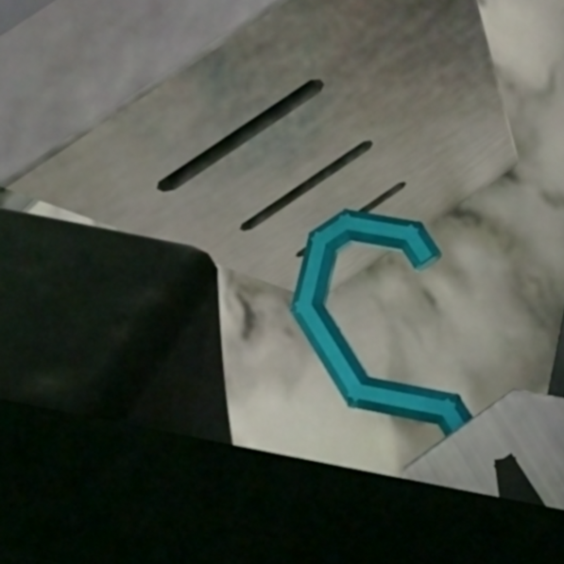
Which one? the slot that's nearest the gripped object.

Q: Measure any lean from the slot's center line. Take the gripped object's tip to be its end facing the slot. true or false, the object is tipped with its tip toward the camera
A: false
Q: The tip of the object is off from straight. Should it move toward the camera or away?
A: toward
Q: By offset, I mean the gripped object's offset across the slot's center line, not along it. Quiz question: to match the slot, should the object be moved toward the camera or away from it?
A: Away from it
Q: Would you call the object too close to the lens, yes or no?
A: Yes
